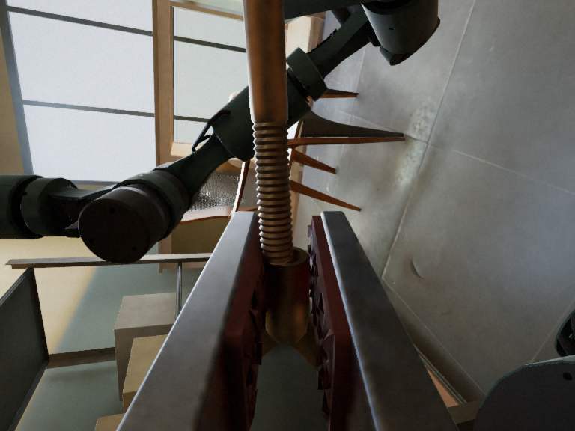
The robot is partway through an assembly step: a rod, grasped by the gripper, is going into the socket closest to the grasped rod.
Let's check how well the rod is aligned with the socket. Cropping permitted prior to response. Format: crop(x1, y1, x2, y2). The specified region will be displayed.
crop(190, 60, 430, 300)
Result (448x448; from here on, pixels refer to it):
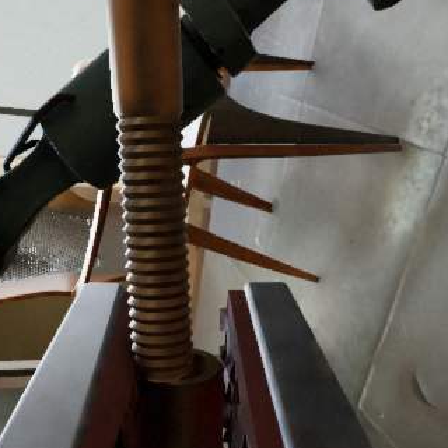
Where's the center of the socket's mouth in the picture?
[179, 364]
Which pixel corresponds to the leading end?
[164, 375]
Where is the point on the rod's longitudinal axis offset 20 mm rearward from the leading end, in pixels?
[152, 177]
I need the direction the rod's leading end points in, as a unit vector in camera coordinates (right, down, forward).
[0.05, 0.97, 0.22]
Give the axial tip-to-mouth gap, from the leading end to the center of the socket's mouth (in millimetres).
1.2
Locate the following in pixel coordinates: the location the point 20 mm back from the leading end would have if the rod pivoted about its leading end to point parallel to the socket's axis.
[159, 180]
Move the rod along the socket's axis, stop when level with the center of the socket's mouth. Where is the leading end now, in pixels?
[164, 385]
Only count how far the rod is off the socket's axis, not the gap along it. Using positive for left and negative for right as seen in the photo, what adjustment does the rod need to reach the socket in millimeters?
-1.7 mm
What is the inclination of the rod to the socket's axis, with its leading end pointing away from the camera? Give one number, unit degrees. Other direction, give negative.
-8
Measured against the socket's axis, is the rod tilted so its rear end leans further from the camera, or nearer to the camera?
Further
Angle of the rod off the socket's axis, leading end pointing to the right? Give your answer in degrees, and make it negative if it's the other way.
2
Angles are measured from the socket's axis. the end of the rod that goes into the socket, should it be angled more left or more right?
left
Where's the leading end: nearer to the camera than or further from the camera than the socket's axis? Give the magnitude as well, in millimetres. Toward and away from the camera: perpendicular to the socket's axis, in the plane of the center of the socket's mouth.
4.4 mm nearer
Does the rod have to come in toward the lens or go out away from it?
out
